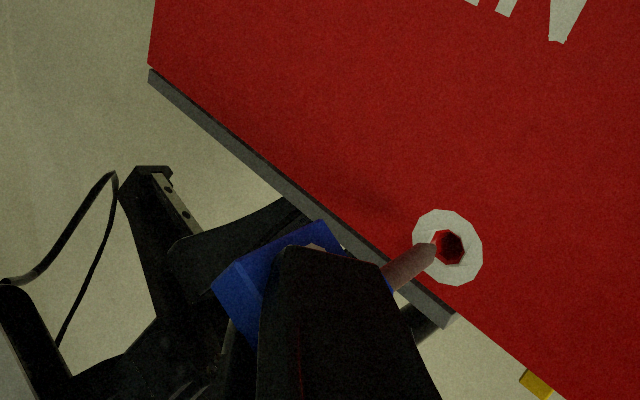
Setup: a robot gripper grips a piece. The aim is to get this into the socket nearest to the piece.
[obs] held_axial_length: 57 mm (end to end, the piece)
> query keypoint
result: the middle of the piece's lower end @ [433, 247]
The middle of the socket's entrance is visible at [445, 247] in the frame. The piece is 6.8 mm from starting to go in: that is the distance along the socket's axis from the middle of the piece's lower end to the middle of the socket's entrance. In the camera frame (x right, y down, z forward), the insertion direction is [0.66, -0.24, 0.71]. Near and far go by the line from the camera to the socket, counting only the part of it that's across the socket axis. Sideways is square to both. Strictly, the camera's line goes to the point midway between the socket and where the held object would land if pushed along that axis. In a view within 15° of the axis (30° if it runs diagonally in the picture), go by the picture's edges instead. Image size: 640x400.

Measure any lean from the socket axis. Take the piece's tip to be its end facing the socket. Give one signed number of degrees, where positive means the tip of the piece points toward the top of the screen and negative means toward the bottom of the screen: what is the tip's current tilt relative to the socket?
3.3
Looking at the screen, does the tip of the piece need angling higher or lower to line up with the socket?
Lower
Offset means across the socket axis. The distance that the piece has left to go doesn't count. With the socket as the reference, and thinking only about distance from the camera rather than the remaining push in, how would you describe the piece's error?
Closer to the camera than the target
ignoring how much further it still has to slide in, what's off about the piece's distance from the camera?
it's too close
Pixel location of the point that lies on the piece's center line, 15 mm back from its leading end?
[401, 269]
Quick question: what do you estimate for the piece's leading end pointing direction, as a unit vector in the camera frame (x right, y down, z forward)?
[0.62, -0.28, 0.73]
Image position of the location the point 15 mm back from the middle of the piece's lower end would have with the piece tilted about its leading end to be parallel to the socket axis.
[398, 266]
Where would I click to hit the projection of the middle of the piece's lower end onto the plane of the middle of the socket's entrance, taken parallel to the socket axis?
[447, 239]
